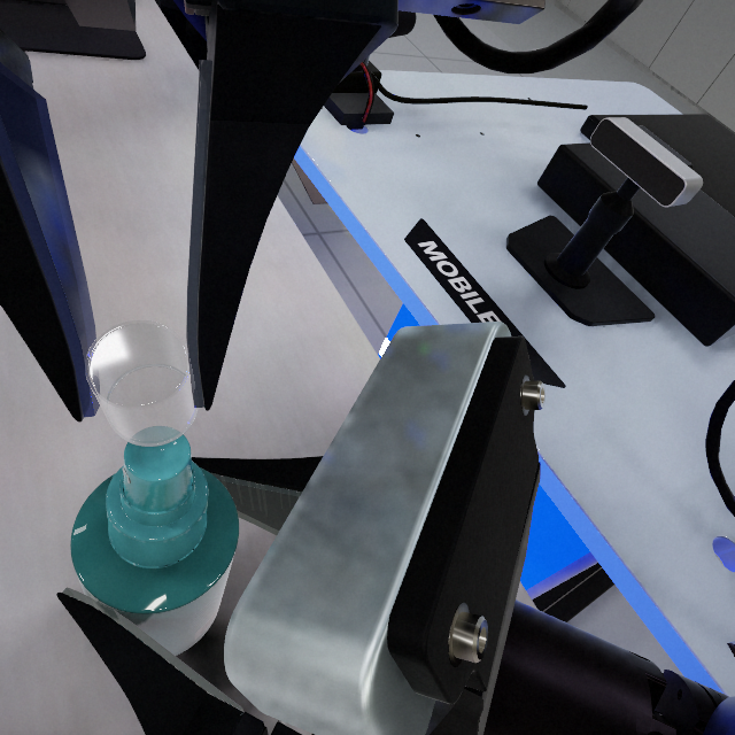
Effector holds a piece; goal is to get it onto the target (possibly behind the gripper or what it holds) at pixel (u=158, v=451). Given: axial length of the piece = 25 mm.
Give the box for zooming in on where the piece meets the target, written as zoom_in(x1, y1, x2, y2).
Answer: zoom_in(50, 230, 300, 480)
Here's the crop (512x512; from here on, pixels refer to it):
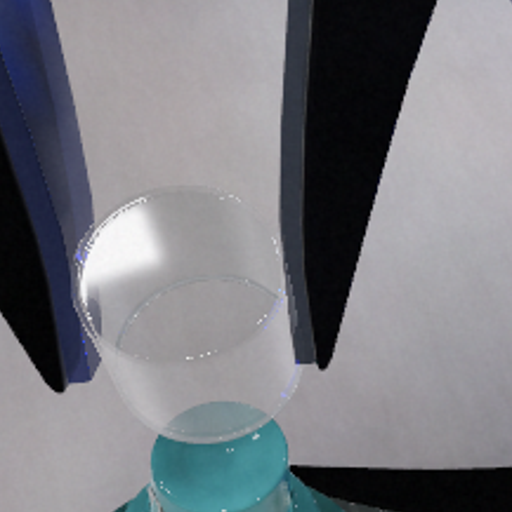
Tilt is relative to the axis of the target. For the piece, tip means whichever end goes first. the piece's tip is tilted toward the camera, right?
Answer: no
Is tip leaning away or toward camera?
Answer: away
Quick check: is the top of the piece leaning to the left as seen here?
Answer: Yes.
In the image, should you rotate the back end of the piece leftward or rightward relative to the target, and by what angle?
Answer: Rightward, 6°
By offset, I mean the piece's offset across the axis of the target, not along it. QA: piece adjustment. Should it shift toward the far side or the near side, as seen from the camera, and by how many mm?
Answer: Near side, 11.0 mm
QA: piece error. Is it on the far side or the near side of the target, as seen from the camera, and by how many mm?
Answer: Far side, 11.0 mm
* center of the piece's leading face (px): (211, 357)
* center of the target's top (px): (220, 453)
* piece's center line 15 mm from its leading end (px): (194, 309)
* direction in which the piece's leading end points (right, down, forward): [-0.24, 0.39, 0.89]
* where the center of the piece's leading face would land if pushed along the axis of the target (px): (211, 372)
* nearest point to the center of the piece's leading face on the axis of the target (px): (220, 439)
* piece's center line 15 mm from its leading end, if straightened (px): (210, 278)
